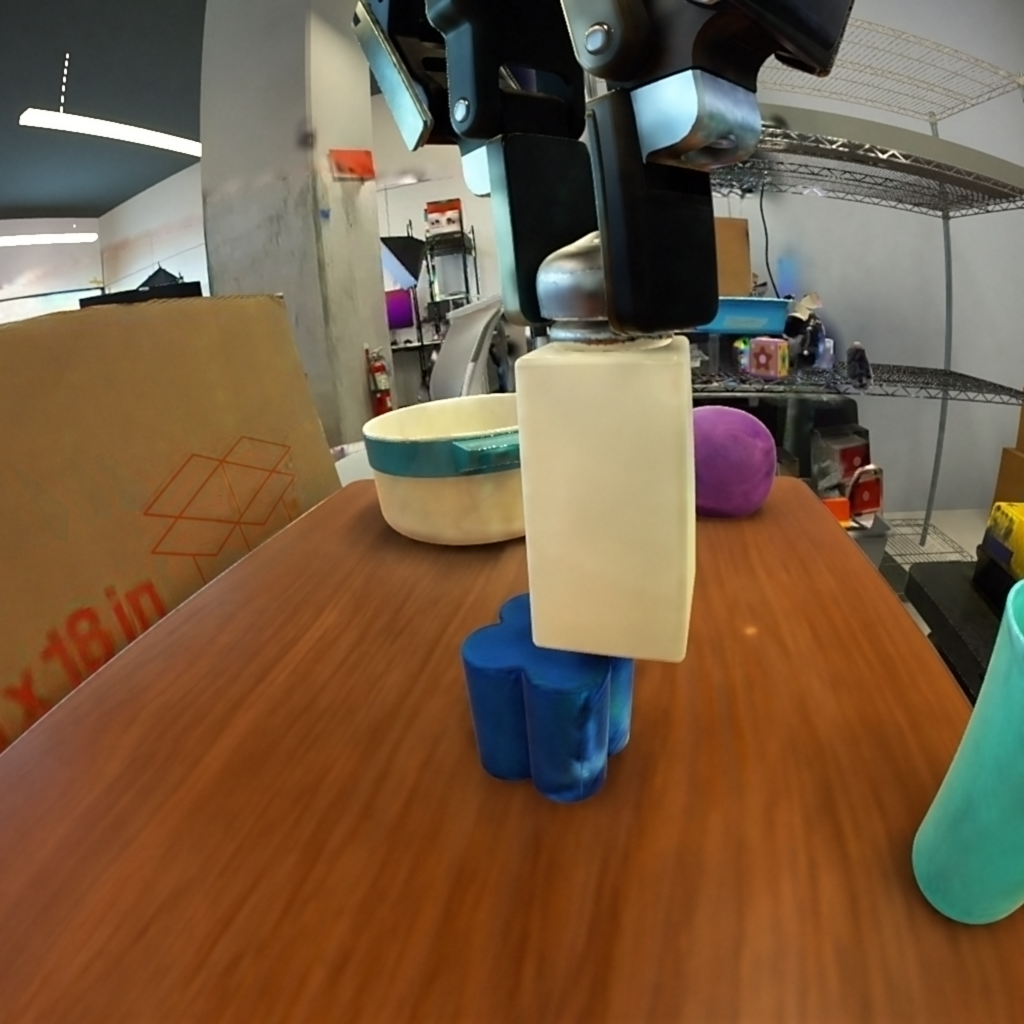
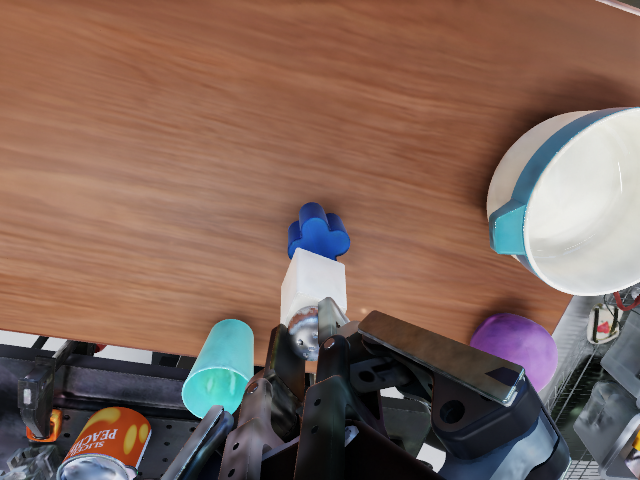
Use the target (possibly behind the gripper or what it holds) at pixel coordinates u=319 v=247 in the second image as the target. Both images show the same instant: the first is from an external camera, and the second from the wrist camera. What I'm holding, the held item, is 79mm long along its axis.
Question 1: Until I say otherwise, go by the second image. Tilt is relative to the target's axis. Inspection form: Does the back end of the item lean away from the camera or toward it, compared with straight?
The back end leans 2° toward the camera.
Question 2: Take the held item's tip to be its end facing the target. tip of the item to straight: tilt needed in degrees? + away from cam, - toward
-2°
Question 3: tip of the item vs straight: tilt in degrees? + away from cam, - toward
+2°
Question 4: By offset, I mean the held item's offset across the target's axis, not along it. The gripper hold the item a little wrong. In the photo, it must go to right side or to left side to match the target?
Right side
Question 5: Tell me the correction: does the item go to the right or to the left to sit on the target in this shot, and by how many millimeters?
To the right, 8 millimeters
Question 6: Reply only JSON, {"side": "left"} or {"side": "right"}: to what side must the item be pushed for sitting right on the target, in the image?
{"side": "right"}
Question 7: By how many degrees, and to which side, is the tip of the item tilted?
4° to the right
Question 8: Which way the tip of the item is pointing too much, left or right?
It points too much to the right.
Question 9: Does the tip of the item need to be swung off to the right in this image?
No.
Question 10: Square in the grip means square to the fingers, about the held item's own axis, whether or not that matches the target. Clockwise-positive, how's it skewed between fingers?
-34°
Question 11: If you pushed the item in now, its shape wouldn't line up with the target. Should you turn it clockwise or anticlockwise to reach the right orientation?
Turn it clockwise.
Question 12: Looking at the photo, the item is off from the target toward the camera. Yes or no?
No
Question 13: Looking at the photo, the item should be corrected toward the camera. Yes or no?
Yes
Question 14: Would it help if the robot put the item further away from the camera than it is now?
No
